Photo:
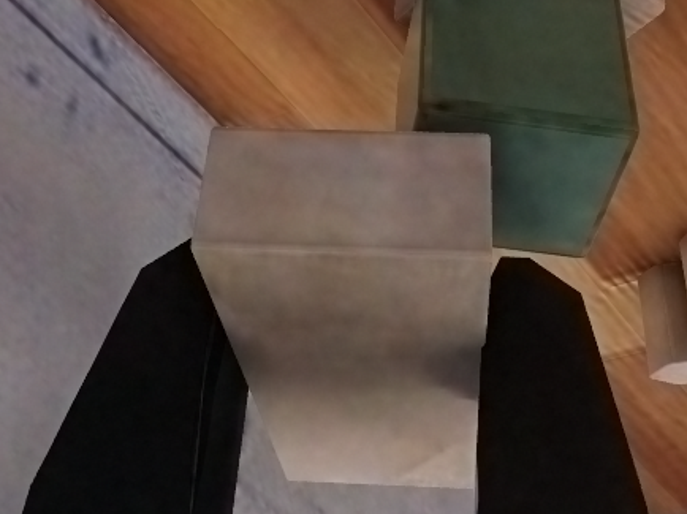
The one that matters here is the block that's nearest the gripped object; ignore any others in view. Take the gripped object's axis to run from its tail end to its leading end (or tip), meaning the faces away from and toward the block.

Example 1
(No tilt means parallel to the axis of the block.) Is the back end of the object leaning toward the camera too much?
No
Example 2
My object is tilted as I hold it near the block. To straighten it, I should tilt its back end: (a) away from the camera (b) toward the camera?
b
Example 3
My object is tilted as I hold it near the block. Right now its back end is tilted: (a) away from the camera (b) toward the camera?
a
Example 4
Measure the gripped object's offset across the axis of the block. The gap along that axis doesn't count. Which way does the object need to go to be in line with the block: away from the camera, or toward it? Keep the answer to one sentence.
It needs to go toward the camera.
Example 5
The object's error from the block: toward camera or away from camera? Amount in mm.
Away from camera, 11.9 mm.
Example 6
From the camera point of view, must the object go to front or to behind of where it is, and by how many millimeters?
To front, 11.9 mm
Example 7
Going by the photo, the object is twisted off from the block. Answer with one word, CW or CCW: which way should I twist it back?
CW
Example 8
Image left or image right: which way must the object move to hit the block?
Image right
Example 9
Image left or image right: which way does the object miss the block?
Image left
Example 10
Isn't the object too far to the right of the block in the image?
No
